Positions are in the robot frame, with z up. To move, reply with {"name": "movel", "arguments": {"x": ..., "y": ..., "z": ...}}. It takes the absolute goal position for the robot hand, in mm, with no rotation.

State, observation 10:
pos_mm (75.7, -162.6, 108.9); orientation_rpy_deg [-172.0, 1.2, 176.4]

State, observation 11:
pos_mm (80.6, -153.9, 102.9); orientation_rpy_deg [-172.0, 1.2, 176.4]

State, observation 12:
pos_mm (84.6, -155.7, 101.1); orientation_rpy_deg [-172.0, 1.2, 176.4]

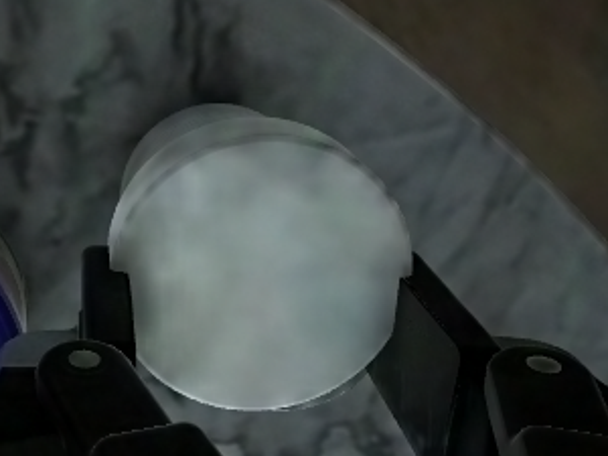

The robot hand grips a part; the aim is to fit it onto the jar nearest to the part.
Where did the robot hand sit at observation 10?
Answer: (75.7, -162.6, 108.9)
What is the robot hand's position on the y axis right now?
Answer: -155.7 mm
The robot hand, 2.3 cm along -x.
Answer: {"name": "movel", "arguments": {"x": 61.6, "y": -155.7, "z": 101.1}}
